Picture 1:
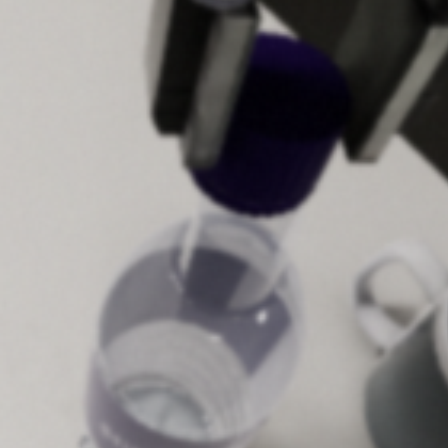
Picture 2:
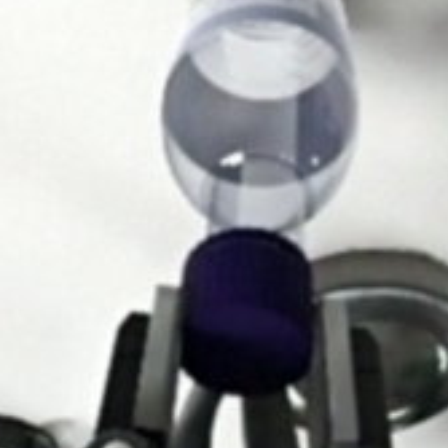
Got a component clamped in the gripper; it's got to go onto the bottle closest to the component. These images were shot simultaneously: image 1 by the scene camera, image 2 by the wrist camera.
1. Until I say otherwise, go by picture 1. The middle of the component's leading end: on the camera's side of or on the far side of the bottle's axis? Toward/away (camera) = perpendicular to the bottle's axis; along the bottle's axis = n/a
far side

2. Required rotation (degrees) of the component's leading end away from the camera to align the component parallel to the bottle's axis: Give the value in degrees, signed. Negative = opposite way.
1.0
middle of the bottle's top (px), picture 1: (230, 261)
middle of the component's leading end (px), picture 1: (251, 162)
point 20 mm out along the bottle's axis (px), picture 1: (248, 218)
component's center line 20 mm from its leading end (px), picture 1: (275, 100)
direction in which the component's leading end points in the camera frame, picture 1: [-0.23, 0.58, 0.79]
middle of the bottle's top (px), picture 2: (257, 200)
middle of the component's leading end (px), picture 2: (247, 274)
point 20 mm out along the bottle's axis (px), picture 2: (255, 250)
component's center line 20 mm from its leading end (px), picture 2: (245, 339)
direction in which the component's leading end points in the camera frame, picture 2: [0.02, -0.45, 0.89]
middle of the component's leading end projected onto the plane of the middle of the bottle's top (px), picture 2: (252, 184)
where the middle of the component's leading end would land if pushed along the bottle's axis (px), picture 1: (220, 242)
